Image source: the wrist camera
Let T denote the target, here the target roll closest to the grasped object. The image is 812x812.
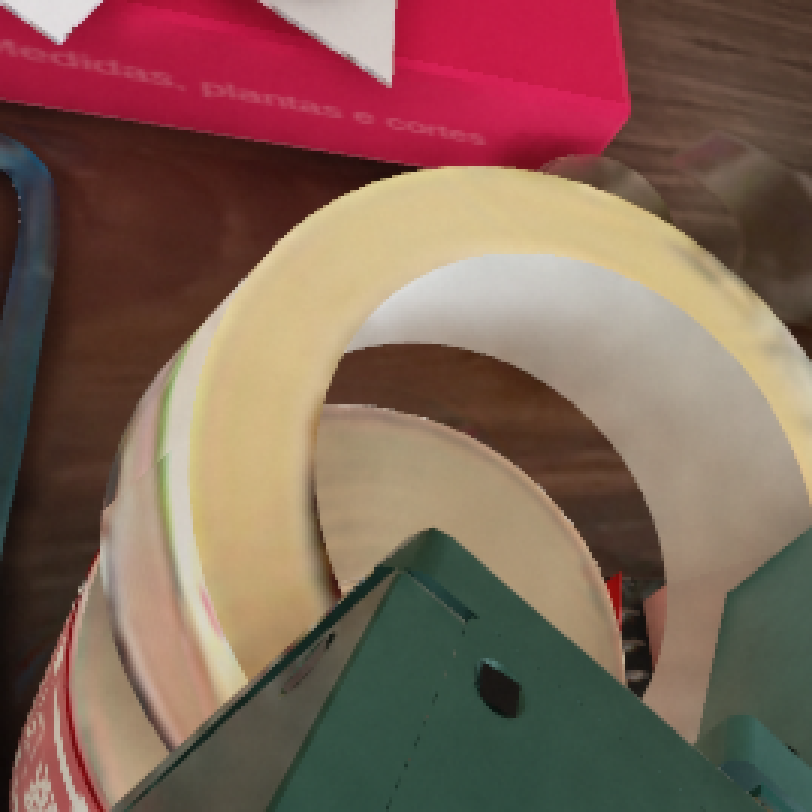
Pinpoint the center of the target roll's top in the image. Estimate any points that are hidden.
[380, 653]

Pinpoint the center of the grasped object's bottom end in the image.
[464, 559]

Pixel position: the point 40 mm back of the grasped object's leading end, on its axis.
[600, 490]

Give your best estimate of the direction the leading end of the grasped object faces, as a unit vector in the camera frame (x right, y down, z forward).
[-0.61, 0.35, 0.71]

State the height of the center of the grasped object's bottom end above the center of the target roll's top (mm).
16.3 mm

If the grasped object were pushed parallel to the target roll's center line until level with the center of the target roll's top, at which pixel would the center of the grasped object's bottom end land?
[432, 589]

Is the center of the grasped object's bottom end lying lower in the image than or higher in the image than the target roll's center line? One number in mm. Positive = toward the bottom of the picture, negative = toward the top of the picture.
-12.6

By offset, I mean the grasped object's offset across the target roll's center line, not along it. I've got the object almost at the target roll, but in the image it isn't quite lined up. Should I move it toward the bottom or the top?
bottom

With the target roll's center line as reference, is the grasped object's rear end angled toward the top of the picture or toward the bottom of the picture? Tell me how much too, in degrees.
Down, 3 degrees

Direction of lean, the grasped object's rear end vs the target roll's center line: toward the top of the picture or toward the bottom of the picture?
Down

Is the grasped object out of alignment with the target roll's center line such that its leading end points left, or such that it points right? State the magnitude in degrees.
Left, 9 degrees

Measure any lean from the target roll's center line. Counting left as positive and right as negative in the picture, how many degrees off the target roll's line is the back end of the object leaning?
-9°
